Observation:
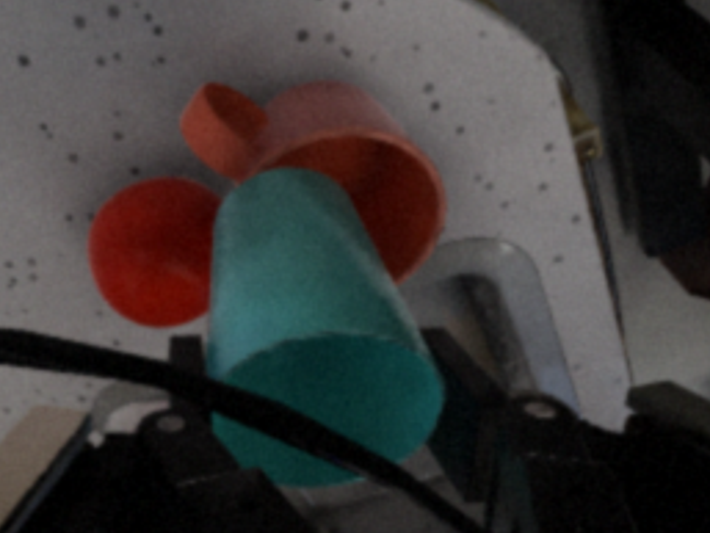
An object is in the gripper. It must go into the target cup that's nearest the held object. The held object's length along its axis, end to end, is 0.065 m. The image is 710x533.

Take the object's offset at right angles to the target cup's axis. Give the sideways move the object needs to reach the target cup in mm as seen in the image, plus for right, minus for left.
+13.4 mm
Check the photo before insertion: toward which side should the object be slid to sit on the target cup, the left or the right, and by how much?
The right, 13.4 mm
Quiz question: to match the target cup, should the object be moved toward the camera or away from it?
Away from it
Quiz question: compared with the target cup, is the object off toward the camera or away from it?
Toward it
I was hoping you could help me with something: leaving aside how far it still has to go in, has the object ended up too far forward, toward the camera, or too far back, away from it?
forward
